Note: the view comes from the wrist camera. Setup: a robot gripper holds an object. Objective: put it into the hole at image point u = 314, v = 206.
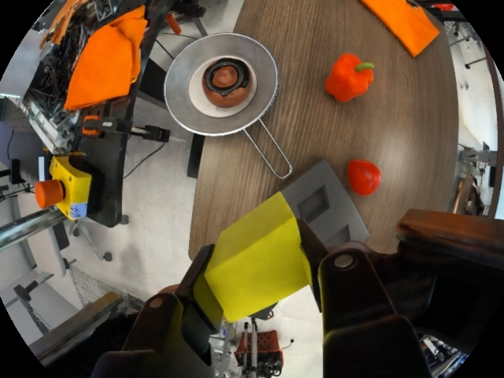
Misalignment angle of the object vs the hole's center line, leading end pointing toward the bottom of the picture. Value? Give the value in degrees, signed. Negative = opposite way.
-1
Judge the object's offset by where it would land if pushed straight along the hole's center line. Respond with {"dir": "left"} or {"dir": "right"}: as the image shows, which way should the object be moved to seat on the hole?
{"dir": "right"}
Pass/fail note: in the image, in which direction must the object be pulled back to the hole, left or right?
Right
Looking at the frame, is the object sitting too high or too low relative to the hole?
Too high
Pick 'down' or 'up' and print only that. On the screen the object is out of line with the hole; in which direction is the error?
up
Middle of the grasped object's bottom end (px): [257, 235]
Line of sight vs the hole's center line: 22 degrees
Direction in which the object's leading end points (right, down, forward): [0.03, -0.19, 0.98]
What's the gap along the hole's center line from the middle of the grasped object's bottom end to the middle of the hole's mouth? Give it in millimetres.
Can't tell exactly at this size: about 112 to 135 mm. A closer look would help.
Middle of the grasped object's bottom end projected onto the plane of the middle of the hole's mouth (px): [257, 194]
